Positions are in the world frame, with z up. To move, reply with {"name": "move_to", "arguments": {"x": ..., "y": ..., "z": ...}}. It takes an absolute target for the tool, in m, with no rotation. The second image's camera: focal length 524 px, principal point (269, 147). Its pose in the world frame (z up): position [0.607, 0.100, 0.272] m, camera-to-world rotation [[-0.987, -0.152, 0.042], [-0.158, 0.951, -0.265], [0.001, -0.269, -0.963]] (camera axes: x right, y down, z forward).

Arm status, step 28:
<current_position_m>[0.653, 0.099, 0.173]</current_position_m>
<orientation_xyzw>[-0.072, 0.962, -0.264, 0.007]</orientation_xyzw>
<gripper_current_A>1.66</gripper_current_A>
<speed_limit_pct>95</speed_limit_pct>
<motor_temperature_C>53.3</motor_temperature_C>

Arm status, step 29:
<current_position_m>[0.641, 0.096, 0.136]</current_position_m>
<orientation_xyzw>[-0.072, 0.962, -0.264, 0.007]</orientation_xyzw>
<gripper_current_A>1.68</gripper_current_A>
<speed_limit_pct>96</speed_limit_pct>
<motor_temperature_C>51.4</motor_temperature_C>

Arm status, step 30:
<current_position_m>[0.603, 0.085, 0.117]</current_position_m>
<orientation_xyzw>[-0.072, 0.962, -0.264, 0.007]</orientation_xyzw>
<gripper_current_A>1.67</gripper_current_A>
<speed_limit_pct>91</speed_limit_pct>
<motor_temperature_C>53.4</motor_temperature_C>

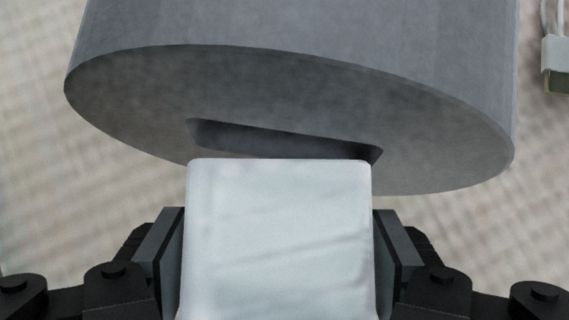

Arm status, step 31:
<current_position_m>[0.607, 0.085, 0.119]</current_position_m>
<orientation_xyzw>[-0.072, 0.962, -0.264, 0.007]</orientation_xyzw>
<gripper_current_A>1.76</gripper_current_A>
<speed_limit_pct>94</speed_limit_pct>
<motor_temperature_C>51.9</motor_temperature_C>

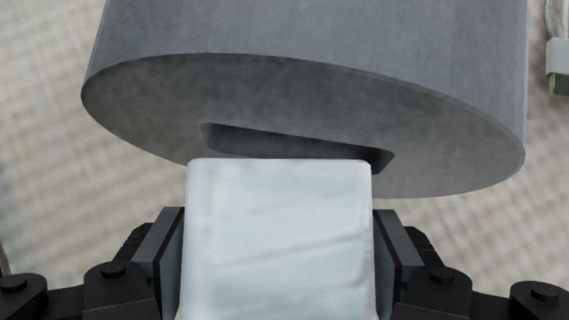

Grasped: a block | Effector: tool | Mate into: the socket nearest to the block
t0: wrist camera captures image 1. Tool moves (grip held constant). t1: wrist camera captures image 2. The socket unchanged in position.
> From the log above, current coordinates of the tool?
[0.607, 0.085, 0.119]
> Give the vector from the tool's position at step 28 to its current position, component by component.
[-0.046, -0.014, -0.054]
